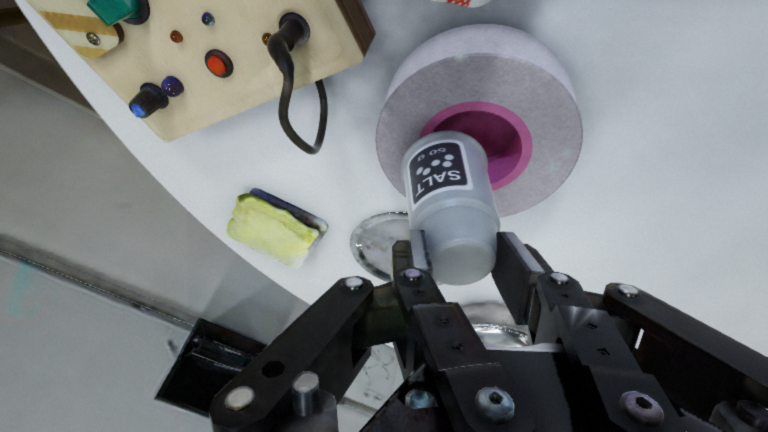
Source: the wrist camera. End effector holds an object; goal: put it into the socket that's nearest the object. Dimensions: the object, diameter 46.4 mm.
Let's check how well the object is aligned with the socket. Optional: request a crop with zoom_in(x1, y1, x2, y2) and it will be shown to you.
zoom_in(280, 40, 590, 350)
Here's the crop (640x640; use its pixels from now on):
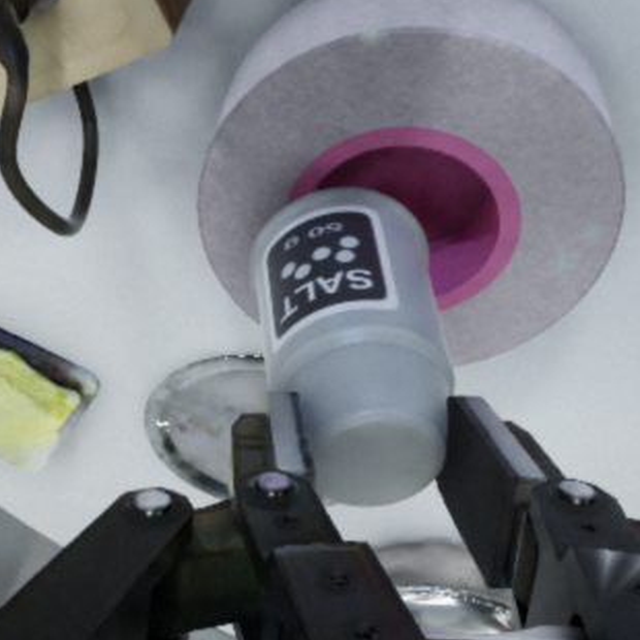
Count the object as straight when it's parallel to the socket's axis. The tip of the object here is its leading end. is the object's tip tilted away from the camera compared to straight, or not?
yes
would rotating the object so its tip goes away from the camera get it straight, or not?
no
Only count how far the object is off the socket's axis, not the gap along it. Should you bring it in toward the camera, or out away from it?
In toward the camera
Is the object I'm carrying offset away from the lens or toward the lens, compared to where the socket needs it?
It's offset away from the lens.
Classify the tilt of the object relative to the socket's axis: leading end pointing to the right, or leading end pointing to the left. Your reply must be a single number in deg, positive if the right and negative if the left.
-10
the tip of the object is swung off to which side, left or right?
left
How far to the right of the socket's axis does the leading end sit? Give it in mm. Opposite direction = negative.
-14.7
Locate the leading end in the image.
(337, 263)
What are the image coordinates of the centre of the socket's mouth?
(398, 231)
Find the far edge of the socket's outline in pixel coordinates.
(389, 303)
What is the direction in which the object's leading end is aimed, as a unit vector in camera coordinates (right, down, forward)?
[0.01, -0.66, 0.75]
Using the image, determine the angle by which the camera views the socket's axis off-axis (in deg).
37 degrees
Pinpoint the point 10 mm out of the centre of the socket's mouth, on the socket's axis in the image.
(397, 255)
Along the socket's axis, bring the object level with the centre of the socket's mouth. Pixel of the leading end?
(339, 250)
